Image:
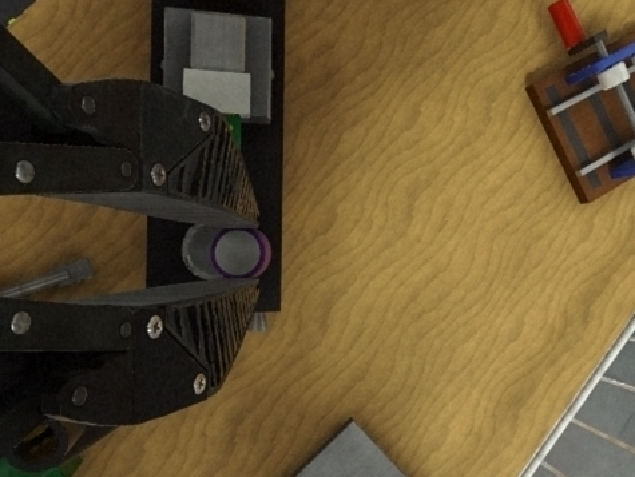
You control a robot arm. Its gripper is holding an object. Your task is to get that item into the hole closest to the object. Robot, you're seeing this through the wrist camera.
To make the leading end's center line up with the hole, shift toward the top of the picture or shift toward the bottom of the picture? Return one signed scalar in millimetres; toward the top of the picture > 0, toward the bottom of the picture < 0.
1

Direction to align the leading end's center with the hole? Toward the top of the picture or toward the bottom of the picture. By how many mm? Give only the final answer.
Up, 1 mm

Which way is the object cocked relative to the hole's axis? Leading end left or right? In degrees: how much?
Right, 14 degrees

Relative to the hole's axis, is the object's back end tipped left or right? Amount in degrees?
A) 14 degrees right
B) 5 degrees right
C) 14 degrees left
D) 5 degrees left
C

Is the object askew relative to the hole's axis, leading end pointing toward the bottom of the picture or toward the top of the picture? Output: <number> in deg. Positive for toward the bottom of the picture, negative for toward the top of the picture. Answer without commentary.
2

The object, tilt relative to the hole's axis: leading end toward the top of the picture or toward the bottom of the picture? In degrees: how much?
Down, 2 degrees

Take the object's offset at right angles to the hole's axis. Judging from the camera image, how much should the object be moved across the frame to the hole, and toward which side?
10 mm toward the left

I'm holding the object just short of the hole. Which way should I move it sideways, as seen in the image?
Left.
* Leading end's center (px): (245, 253)
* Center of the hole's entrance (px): (215, 249)
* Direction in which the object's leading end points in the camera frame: [-0.04, 0.05, 1.00]
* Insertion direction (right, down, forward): [-0.29, 0.02, 0.96]
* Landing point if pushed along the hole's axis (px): (244, 252)
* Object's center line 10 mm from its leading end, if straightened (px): (245, 253)
